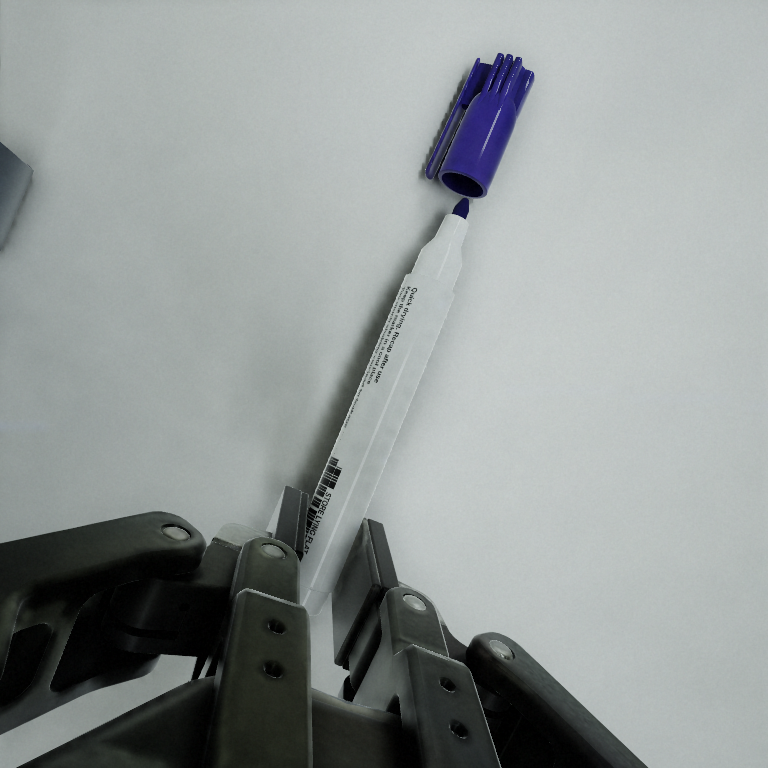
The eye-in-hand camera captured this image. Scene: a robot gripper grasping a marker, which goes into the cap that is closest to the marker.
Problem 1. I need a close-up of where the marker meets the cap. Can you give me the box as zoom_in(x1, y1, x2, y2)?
zoom_in(410, 160, 540, 290)
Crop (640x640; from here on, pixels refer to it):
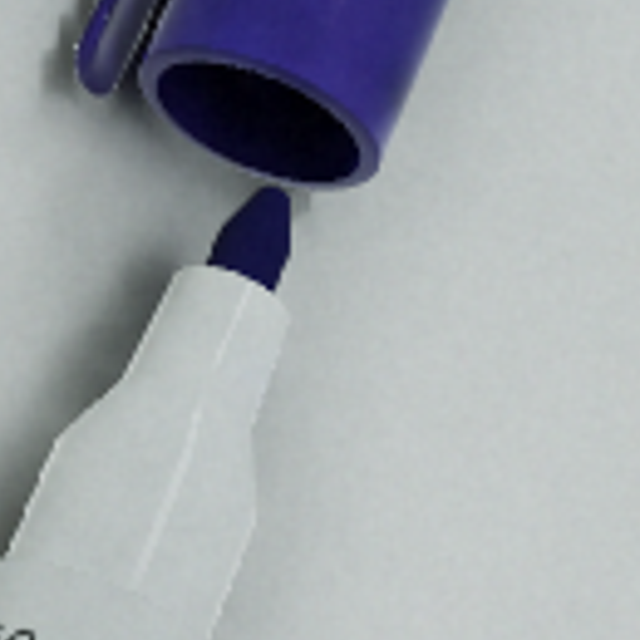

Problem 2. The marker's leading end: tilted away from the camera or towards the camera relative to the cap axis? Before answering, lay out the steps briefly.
If it were straight, the marker would be seen about 68° from end-on
It's seen about 63° from end-on
Its back end leans 68 - 63 = 5° towards the camera, so its leading end points away from the camera
So: Away

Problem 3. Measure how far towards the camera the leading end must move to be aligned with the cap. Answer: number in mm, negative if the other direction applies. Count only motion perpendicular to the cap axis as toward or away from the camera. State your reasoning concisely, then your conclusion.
Leading end at [277, 188], cap at [257, 123]
Gap along the axis ≈ 4.7 mm
Pushed straight in, it lands at [308, 115]
Its miss has a component of 27.2 px towards the camera
Scale that way ≈ 7.09 px/mm
Offset = 27.2 / 7.09 = 3.8 mm
So: -3.8
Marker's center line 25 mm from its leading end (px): [119, 568]
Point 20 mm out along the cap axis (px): [127, 425]
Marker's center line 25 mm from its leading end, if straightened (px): [110, 576]
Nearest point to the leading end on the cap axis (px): [227, 194]
